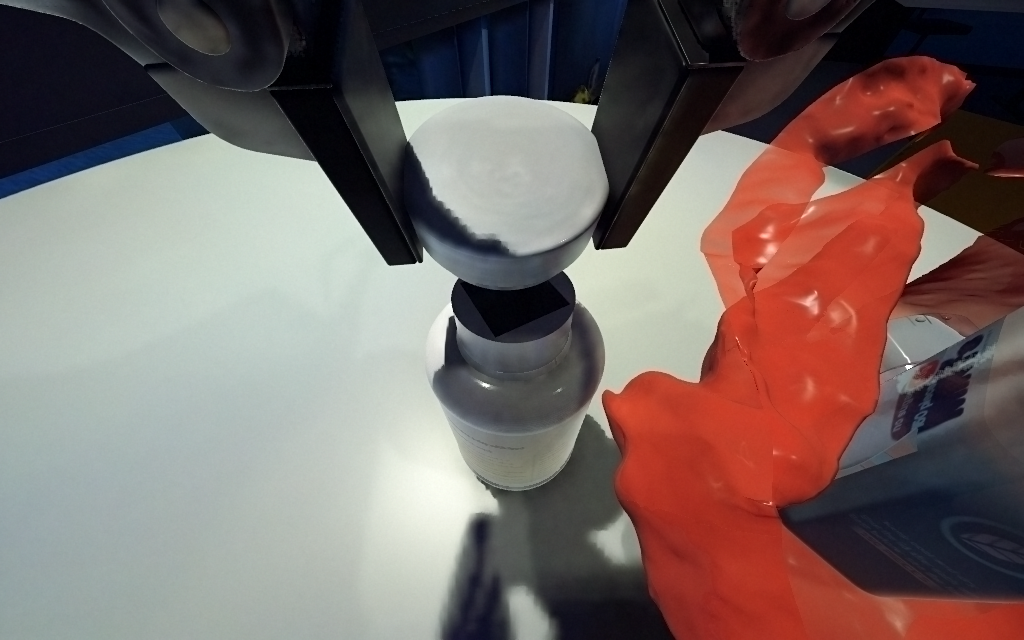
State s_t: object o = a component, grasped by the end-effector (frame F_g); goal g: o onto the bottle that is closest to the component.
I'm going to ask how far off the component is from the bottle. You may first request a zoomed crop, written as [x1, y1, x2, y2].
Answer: [350, 130, 690, 470]
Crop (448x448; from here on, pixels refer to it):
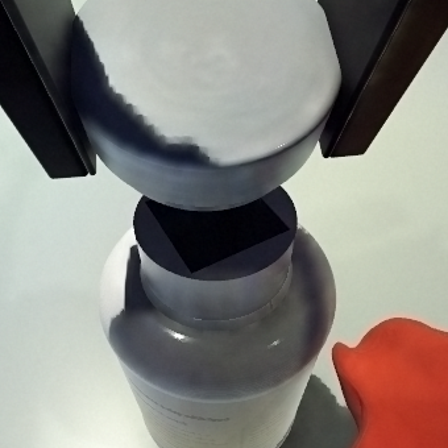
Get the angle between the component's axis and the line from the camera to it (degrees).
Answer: 39
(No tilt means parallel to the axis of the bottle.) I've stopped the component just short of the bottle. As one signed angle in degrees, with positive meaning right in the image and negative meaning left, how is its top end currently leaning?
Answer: 2°
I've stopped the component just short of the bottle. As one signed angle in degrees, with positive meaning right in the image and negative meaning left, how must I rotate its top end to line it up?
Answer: -2°
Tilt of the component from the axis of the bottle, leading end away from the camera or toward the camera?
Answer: Away
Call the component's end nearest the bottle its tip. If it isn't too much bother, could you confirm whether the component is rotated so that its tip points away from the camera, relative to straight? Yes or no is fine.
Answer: Yes
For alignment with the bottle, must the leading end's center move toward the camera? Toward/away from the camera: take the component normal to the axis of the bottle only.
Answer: Yes
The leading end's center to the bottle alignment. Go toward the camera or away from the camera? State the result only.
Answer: Toward
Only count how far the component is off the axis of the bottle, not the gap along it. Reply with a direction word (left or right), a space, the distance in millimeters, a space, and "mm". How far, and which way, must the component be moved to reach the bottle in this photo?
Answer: right 1.5 mm
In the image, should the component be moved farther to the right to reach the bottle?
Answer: Yes
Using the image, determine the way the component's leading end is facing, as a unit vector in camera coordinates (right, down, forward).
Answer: [-0.03, 0.36, 0.93]
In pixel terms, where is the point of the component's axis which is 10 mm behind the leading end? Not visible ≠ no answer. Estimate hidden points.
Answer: (204, 76)
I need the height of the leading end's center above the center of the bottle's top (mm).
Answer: 16.3
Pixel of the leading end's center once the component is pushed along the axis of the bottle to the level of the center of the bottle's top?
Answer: (206, 188)
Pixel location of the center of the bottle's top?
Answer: (215, 214)
